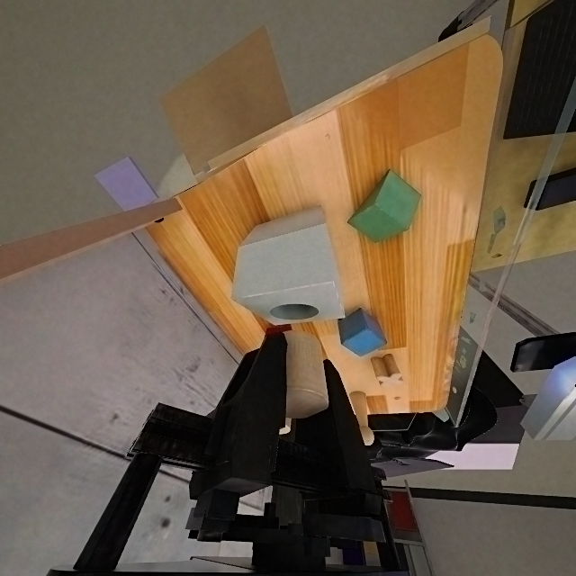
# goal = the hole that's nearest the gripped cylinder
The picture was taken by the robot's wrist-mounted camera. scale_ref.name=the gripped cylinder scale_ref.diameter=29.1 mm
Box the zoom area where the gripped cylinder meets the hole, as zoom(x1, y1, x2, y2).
zoom(200, 260, 350, 410)
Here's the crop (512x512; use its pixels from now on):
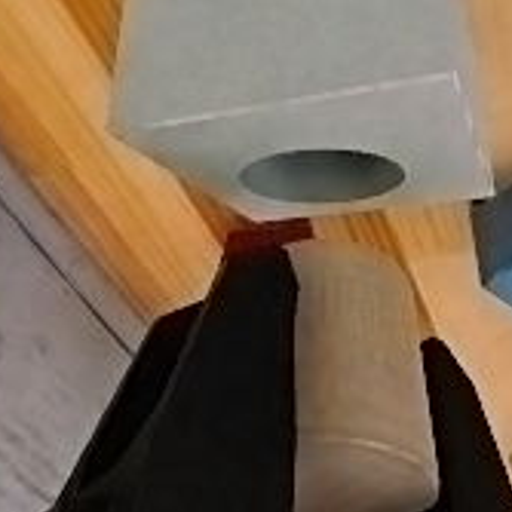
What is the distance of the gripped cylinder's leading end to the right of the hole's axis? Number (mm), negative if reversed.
-0.1
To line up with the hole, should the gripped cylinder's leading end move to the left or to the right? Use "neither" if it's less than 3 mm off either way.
neither
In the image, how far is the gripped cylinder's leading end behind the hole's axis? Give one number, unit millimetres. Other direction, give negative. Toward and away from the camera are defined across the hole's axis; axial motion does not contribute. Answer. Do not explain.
0.2
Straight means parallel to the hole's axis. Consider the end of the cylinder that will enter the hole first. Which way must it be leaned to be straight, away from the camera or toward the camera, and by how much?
Toward the camera, 28°
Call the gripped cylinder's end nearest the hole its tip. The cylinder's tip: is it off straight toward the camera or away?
Away, by 28°.
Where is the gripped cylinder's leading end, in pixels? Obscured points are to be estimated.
(323, 295)
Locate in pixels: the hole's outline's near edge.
(321, 149)
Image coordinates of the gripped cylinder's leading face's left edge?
(236, 295)
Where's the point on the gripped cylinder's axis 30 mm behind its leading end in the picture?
(324, 495)
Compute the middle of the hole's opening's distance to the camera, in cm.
11.3 cm
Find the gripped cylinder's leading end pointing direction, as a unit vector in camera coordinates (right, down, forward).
[0.03, -0.58, 0.81]
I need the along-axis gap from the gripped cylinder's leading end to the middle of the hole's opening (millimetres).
20.2 mm
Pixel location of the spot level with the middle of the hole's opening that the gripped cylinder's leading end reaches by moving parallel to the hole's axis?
(321, 180)
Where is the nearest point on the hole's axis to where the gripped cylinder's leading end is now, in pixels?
(324, 295)
